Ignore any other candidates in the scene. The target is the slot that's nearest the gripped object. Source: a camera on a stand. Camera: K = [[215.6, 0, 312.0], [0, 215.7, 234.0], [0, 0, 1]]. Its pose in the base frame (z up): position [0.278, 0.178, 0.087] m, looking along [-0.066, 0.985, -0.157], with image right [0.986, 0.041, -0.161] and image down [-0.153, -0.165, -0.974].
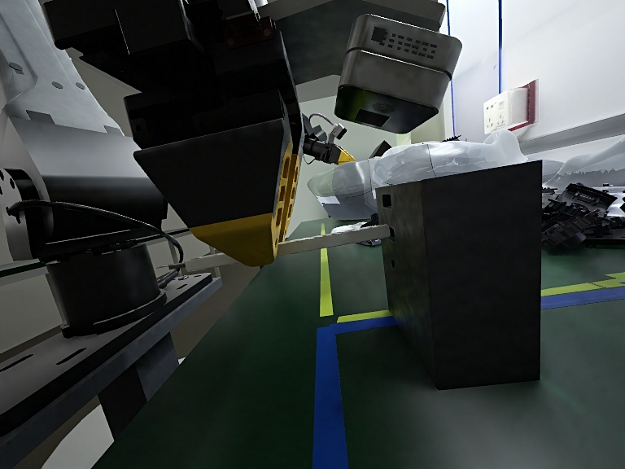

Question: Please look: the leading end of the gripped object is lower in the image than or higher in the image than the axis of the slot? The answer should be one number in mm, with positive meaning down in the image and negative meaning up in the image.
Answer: -2.2
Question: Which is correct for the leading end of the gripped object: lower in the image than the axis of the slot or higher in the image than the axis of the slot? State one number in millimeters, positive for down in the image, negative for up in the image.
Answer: -2.2
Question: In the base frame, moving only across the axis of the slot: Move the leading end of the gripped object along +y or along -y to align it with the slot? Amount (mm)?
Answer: 4.0 mm +y
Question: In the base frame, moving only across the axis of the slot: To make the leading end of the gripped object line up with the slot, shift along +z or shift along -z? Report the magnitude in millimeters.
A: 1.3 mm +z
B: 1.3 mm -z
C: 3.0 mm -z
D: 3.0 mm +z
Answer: C
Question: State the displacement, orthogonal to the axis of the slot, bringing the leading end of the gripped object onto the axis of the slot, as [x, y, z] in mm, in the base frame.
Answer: [0.0, 4.0, -3.0]
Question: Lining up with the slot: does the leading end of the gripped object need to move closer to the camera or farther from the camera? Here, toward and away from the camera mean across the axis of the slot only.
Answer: farther
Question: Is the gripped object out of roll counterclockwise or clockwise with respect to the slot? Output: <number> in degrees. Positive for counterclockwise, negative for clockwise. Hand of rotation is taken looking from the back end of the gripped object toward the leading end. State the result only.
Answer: +7.8
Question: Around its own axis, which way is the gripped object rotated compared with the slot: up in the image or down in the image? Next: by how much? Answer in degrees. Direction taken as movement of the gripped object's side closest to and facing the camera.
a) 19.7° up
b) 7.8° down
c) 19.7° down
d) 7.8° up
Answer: d
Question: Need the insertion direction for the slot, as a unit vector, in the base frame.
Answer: [1.00, 0.00, 0.00]
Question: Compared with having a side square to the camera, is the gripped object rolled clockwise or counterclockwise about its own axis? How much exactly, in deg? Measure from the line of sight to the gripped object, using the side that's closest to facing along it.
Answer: 3.7° clockwise
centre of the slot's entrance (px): (389, 233)
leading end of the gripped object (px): (386, 230)
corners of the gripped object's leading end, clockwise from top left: (382, 224), (389, 223), (391, 236), (384, 235)
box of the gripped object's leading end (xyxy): [382, 223, 391, 236]
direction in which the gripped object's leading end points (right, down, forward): [0.98, -0.18, -0.08]
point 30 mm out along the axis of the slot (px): (338, 241)
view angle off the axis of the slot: 74.2°
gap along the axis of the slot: 2.8 mm
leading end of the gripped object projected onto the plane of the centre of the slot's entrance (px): (391, 229)
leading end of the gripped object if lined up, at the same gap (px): (385, 234)
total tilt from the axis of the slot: 1.6°
